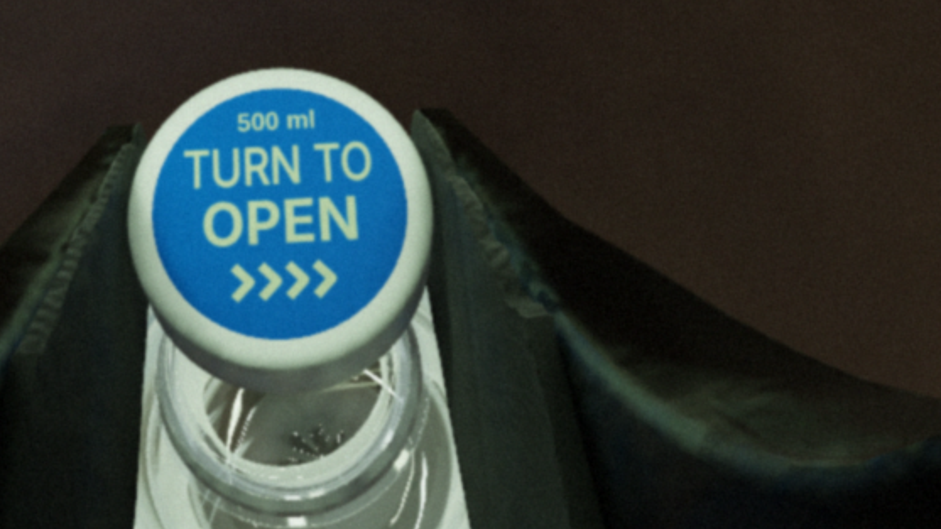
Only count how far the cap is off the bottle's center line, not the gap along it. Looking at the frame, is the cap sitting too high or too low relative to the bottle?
Too high
